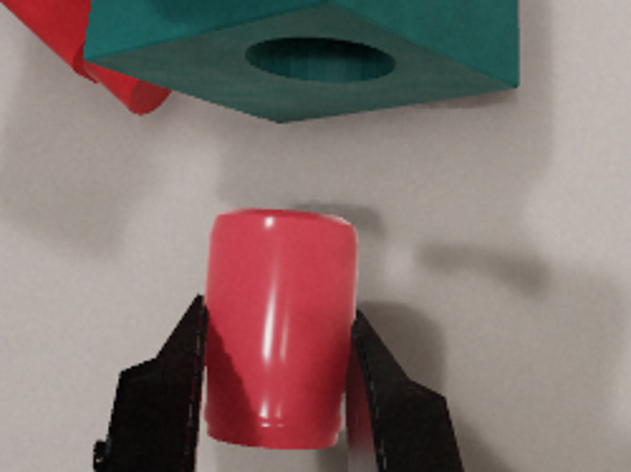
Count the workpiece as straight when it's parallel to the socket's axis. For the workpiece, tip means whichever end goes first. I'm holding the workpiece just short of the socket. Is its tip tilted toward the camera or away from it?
Toward the camera.

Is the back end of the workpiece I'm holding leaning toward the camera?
No.

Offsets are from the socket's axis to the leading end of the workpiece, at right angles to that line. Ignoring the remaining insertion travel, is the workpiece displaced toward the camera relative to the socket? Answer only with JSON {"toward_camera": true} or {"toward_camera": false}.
{"toward_camera": false}

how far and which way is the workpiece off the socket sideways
4.4 mm left

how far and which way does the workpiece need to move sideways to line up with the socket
4.4 mm right
